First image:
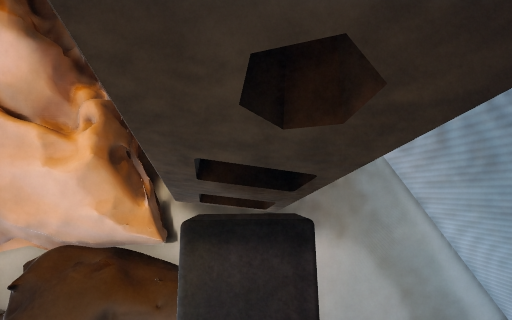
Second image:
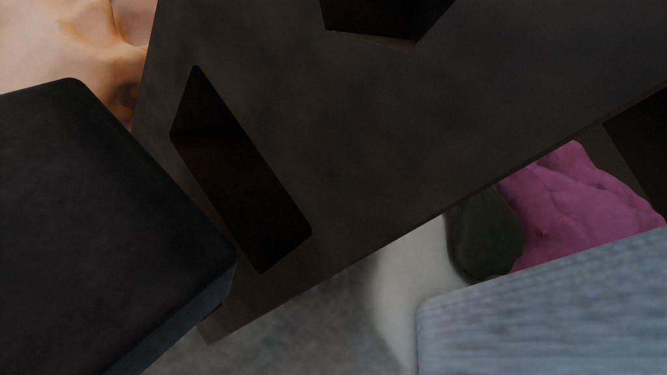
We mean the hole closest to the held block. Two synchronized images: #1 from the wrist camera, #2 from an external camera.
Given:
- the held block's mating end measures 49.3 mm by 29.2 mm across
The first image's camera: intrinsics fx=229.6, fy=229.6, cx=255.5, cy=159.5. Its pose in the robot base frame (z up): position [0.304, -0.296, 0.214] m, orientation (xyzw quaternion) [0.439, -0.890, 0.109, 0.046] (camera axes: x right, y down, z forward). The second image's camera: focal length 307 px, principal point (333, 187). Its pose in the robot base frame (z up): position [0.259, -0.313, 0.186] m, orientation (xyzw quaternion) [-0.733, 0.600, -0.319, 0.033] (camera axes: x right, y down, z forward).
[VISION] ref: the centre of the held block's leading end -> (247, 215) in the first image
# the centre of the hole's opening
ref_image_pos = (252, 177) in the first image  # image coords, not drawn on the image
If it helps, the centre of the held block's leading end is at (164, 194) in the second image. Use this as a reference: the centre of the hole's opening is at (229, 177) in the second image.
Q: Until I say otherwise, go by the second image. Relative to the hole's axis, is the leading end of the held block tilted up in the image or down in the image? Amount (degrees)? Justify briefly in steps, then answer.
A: Leading end at (164, 194)
20 mm back along its center line: (58, 252)
If it were straight, that would be at (46, 232)
The difference has a component of 23.2 px down in the image
At about 5.81 px/mm, that's 23.2 / 5.81 = 4.0 mm
Its tail end leans asin(4.0 / 20) = 12° that way, so its leading end points up in the image
Final answer: 12 degrees up
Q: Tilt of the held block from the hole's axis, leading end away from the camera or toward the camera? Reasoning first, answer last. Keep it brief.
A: If it were straight, the held block would be seen about 69° from end-on
It's seen about 77° from end-on
Its tail end leans 77 - 69 = 8° away from the camera, so its leading end points toward the camera
Final answer: Toward
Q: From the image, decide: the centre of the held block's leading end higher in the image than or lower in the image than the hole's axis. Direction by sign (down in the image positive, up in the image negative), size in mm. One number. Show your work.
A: Leading end at (164, 194), hole at (229, 177)
Gap along the axis ≈ 17.3 mm
Pushed straight in, it lands at (230, 172)
Its miss has a component of 4.4 px up in the image
Scale that way ≈ 3.86 px/mm
Offset = 4.4 / 3.86 = 1.1 mm
Final answer: -1.1
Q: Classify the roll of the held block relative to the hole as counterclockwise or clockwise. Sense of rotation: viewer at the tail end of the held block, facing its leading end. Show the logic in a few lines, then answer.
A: Across its leading end, its midline runs from (97, 121) to (238, 274)
Matched to the hole, that would run from (93, 111) to (236, 278)
So it's rolled about 8° counterclockwise
Final answer: Counterclockwise
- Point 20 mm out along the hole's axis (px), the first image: (248, 222)
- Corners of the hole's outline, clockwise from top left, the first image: (193, 157), (319, 175), (293, 192), (196, 179)
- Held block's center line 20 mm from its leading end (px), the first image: (248, 265)
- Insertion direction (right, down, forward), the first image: [0.08, -0.92, 0.37]
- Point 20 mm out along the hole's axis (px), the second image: (151, 203)
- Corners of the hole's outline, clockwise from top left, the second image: (194, 59), (315, 232), (259, 276), (168, 137)
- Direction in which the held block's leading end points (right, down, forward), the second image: [0.61, -0.51, 0.60]
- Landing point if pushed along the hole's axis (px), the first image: (251, 176)
